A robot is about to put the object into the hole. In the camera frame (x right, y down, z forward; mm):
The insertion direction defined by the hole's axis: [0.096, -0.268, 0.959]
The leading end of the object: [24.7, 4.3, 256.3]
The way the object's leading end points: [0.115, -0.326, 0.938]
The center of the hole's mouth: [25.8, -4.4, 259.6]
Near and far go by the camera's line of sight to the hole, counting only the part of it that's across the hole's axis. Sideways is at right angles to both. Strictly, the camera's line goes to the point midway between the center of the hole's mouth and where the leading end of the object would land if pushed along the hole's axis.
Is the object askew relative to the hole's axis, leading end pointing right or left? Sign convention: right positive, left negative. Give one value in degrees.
1
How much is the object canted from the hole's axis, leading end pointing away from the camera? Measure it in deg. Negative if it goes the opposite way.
-3
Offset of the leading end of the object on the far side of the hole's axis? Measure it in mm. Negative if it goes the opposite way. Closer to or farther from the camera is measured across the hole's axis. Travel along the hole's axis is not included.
7
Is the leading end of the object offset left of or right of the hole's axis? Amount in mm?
Left, 1 mm
